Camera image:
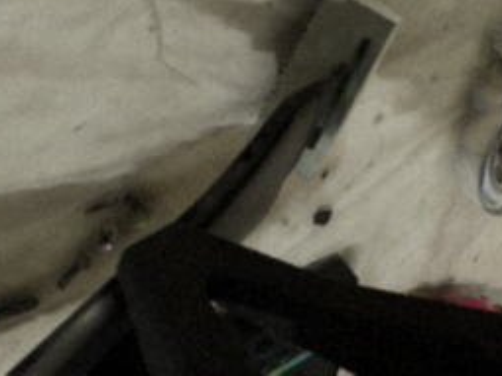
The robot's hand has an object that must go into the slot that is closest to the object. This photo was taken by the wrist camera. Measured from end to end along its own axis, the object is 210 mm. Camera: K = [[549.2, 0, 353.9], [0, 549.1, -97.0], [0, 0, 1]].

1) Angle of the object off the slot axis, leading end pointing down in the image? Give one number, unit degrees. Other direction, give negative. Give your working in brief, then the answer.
Leading end at x=321, y=111
50 mm back along its center line: x=246, y=184
If it were straight, that would be at x=270, y=160
The difference has a component of 27.4 px down in the image
At about 4.1 px/mm, that's 27.4 / 4.1 = 6.7 mm
Its rear end leans asin(6.7 / 50) = 8° that way, so its leading end points up in the image
=> -8
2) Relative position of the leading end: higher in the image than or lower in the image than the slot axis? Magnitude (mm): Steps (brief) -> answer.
Leading end at x=321, y=111, slot at x=336, y=92
Gap along the axis ≈ 11.4 mm
Pushed straight in, it lands at x=329, y=104
Its miss has a component of 11.8 px down in the image
Scale that way ≈ 2.85 px/mm
Offset = 11.8 / 2.85 = 4.1 mm
=> Lower, 4.1 mm
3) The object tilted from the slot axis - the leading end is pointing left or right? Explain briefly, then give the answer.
Leading end at x=321, y=111
50 mm back along its center line: x=246, y=184
If it were straight, that would be at x=270, y=160
The difference has a component of 25.3 px left
At about 3.69 px/mm, that's 25.3 / 3.69 = 6.9 mm
Its rear end leans asin(6.9 / 50) = 8° that way, so its leading end points right
=> Right
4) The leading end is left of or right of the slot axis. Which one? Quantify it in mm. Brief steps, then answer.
Leading end at x=321, y=111, slot at x=336, y=92
Gap along the axis ≈ 11.4 mm
Pushed straight in, it lands at x=329, y=104
Its miss has a component of 7.4 px left
Scale that way ≈ 2.67 px/mm
Offset = 7.4 / 2.67 = 2.8 mm
=> Left, 2.8 mm
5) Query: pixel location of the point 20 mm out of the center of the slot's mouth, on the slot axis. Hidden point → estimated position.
x=322, y=105
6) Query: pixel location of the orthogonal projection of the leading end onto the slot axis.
x=329, y=99
